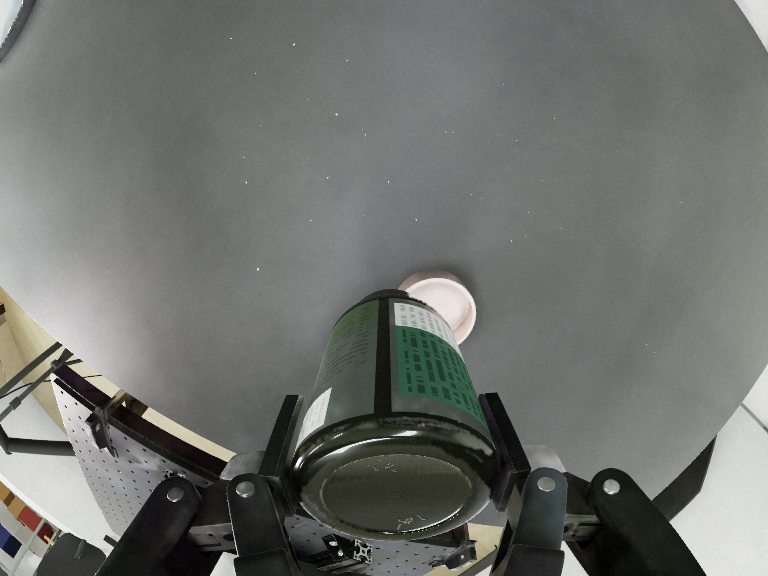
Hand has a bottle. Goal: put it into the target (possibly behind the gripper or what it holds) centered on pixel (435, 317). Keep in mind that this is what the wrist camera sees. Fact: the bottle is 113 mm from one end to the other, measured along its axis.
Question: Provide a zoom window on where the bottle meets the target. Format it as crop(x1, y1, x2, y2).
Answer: crop(160, 176, 560, 576)
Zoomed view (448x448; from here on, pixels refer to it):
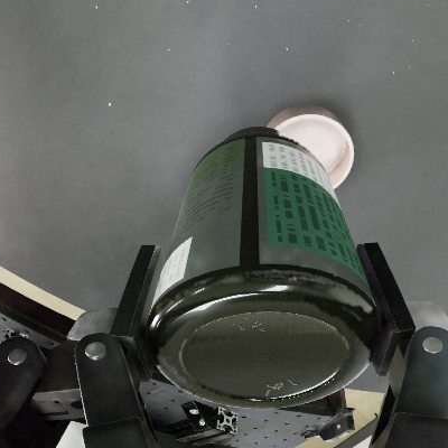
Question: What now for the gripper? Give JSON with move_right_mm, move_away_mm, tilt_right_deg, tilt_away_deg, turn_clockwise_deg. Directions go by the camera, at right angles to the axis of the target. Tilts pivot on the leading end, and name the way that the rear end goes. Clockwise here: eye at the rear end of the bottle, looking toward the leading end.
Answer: {"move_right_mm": 27.1, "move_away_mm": 7.9, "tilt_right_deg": -1, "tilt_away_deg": 2, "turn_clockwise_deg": 0}
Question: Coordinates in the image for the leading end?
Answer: [258, 170]
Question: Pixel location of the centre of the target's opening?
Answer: [308, 158]
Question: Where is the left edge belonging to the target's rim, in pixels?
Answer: [264, 165]
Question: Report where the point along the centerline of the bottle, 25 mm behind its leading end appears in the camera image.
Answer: [259, 195]
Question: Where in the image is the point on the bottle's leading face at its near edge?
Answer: [250, 126]
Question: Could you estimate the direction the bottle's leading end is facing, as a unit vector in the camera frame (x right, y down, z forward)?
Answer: [0.00, -0.35, 0.94]
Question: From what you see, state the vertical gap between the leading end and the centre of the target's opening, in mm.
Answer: 19 mm
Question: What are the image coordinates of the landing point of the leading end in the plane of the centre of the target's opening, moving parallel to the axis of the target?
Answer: [258, 153]
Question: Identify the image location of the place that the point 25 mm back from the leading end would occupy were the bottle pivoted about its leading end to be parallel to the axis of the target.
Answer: [258, 196]
